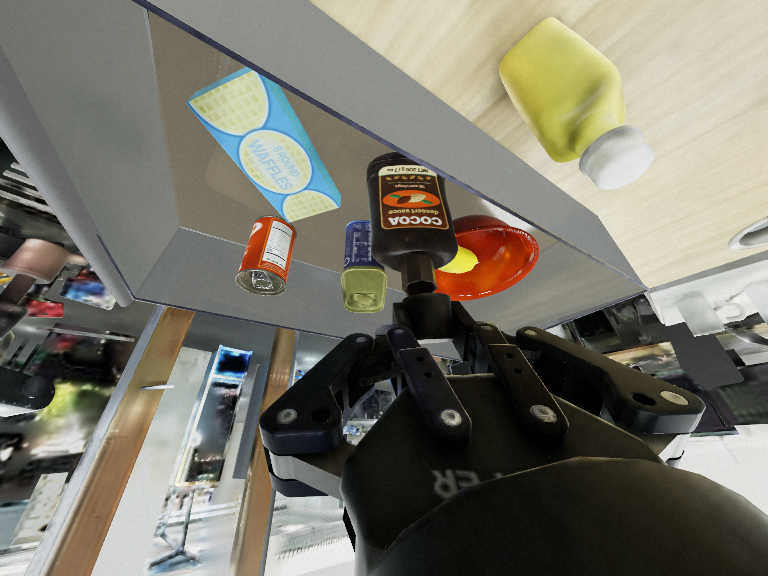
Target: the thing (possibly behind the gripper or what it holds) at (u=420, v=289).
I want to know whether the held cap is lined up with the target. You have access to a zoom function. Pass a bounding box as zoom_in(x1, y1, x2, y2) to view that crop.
zoom_in(330, 220, 470, 360)
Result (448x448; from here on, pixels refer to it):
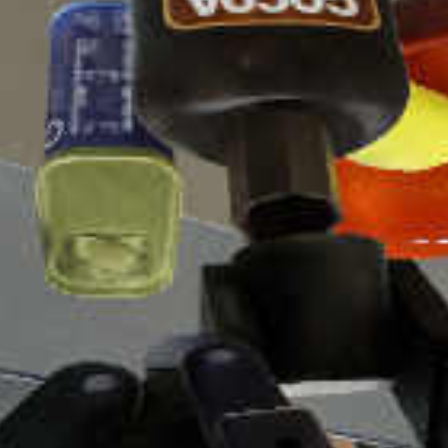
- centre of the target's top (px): [288, 222]
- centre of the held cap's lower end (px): [306, 252]
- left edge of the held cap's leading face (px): [229, 258]
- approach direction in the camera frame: [-0.03, -0.84, 0.54]
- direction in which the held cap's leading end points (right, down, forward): [-0.04, -0.96, 0.29]
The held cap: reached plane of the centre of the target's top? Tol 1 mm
no
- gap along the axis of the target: 17.9 mm
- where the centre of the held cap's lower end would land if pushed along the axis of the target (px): [296, 179]
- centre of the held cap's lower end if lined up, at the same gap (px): [297, 292]
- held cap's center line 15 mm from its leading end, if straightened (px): [316, 321]
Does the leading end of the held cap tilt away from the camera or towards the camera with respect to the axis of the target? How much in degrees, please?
15.7 deg towards
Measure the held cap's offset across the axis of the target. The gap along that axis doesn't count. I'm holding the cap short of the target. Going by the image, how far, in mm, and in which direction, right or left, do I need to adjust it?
3.0 mm, left
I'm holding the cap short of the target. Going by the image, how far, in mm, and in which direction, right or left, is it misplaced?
3.0 mm, right
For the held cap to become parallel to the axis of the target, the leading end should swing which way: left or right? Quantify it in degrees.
2.7 deg left
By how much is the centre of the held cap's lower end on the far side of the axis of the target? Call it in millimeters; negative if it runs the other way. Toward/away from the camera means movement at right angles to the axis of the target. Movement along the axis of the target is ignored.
-16.5
